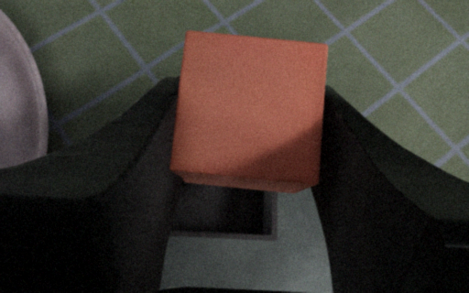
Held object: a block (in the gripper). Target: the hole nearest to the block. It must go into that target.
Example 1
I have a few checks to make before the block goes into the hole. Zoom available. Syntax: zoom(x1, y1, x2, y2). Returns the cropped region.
zoom(130, 3, 420, 293)
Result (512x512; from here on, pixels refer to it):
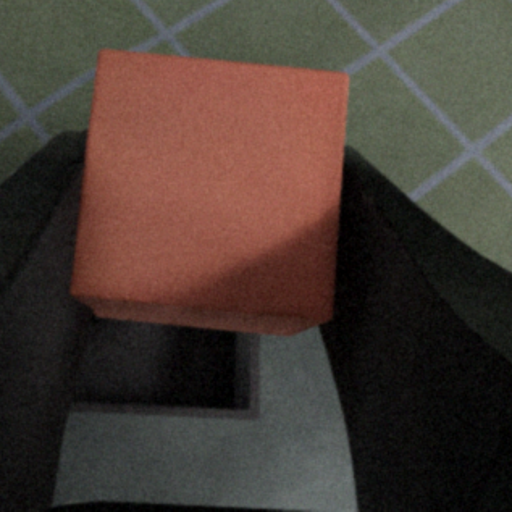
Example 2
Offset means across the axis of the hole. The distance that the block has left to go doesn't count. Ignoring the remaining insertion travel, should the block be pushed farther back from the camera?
No.
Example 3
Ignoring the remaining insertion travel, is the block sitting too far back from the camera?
Yes.
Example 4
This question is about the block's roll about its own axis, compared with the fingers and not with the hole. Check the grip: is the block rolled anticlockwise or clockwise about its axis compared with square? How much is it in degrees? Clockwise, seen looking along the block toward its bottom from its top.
2° clockwise
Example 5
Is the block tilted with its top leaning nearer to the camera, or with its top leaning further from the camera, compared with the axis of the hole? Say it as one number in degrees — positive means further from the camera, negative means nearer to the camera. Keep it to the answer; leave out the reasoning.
-9
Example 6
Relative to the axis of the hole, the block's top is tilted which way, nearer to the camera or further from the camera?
Nearer
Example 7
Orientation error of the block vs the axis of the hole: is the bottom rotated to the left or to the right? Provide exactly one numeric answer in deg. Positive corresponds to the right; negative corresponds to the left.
2
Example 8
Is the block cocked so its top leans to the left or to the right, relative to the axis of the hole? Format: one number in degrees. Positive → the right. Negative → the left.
-2
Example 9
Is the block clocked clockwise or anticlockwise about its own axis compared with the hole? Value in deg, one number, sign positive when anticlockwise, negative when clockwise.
-3
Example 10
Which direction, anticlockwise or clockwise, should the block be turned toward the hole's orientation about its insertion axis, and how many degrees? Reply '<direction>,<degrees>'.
anticlockwise,3
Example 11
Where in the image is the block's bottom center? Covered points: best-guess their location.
[203, 231]
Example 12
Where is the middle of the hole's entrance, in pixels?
[160, 314]
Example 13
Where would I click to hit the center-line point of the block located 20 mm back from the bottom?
[207, 205]
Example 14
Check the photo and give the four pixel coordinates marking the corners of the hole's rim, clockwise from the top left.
[77, 224], [251, 235], [249, 410], [60, 400]
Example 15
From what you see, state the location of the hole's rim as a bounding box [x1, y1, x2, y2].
[60, 224, 251, 410]
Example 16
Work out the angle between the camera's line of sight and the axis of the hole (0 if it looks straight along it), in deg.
14
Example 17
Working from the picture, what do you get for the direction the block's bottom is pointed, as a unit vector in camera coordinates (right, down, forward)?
[-0.01, 0.17, 0.99]
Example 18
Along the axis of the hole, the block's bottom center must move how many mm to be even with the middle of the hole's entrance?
Can't tell exactly from nearly end-on: roughly 11 to 26 mm. A look from the side would settle it.
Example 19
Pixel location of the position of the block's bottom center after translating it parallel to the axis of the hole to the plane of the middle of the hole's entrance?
[194, 259]
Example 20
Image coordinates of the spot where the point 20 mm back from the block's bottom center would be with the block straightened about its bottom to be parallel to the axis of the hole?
[216, 187]
